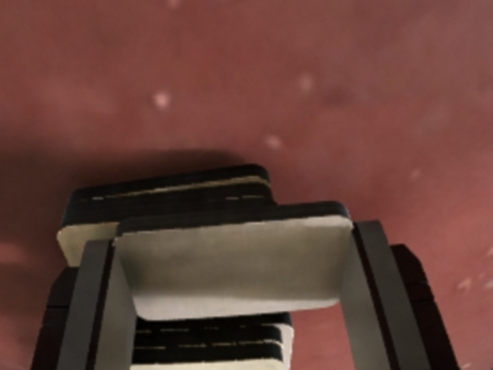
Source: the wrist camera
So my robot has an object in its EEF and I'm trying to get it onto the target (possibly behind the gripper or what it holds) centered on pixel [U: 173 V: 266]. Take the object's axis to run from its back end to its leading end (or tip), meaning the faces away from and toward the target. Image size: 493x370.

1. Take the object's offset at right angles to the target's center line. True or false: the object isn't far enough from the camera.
True
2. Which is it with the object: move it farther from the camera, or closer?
Move it farther from the camera, 3.2 mm.
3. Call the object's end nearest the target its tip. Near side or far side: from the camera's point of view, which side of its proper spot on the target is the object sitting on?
Near side
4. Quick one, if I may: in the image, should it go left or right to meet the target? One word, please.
left
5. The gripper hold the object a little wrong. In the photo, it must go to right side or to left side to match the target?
Left side
